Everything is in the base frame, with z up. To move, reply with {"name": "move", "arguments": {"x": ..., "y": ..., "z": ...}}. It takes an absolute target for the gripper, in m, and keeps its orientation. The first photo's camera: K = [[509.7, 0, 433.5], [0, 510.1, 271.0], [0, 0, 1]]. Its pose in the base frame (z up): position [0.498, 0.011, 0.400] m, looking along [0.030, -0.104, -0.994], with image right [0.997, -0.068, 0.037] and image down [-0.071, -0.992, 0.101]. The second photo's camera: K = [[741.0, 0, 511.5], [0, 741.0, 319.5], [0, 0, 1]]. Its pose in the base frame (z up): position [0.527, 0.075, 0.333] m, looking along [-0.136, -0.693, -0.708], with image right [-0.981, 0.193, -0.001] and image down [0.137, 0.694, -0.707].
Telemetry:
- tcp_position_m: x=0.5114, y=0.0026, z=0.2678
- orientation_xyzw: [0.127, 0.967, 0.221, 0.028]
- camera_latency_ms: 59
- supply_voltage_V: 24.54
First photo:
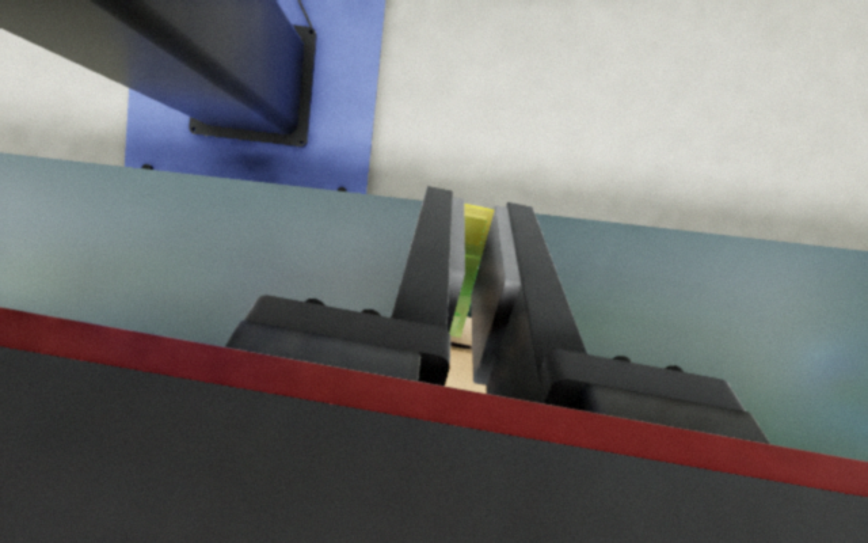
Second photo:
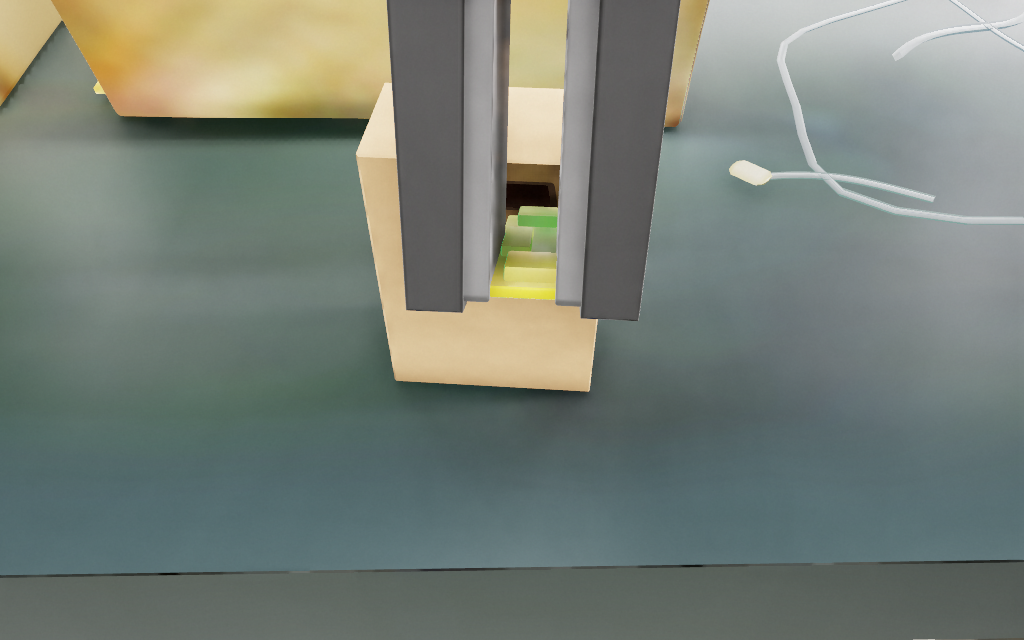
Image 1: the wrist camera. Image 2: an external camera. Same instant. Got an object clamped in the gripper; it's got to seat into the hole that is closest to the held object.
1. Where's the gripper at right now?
x=0.5114, y=0.0026, z=0.2678
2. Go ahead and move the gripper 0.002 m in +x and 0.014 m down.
{"name": "move", "arguments": {"x": 0.5134, "y": 0.0026, "z": 0.2538}}
